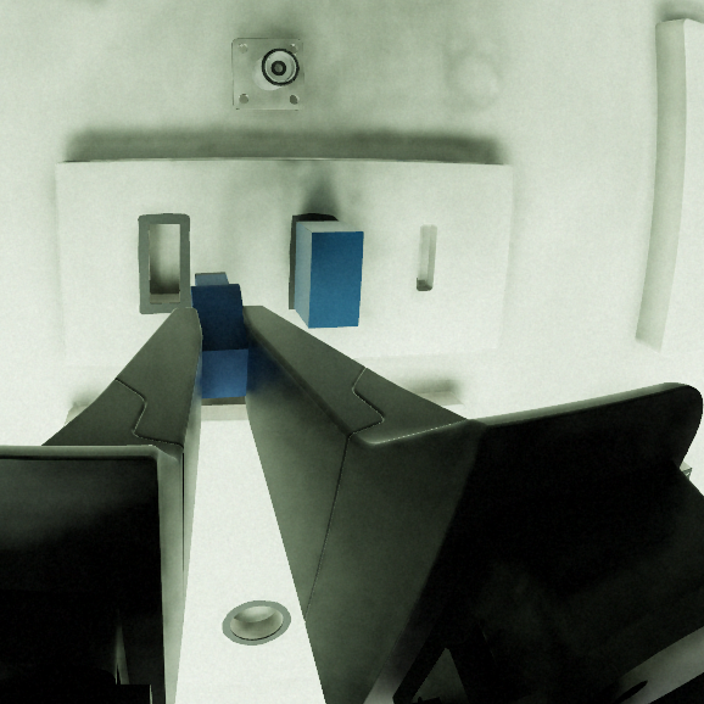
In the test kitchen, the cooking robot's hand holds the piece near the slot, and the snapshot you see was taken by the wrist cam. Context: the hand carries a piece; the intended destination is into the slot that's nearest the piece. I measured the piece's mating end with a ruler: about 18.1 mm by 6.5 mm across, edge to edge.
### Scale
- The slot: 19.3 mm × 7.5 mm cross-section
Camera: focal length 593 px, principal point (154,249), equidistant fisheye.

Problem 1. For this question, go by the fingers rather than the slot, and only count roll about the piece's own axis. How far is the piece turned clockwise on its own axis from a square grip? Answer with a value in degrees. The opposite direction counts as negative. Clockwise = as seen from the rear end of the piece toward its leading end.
-1
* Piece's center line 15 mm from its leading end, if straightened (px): (216,335)
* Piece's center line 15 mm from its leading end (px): (217,345)
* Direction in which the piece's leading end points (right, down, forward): [0.00, -0.33, 0.95]
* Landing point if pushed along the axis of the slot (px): (206,293)
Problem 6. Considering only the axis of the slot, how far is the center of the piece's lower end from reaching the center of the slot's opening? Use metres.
Unclear from nearly end-on: about 0.0100 to 0.0250 m. A look from the side would help.
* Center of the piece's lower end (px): (210,312)
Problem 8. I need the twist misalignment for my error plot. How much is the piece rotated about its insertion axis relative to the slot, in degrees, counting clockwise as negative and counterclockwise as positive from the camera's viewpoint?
2°
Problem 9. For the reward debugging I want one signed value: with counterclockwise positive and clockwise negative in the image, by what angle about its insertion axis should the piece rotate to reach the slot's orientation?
-2°
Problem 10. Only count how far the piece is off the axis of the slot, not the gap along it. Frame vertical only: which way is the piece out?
Toward the bottom
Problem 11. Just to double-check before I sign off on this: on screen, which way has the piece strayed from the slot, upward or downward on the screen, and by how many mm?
Downward, 7.1 mm
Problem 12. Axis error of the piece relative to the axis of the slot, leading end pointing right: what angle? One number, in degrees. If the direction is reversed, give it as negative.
-1
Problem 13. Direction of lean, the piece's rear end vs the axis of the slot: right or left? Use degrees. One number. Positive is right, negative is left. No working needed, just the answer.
1
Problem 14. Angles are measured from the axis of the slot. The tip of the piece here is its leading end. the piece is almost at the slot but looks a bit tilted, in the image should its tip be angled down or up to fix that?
its tip should be angled down.
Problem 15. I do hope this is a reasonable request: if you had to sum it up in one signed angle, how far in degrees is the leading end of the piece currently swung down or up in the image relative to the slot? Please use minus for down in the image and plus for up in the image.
+8°
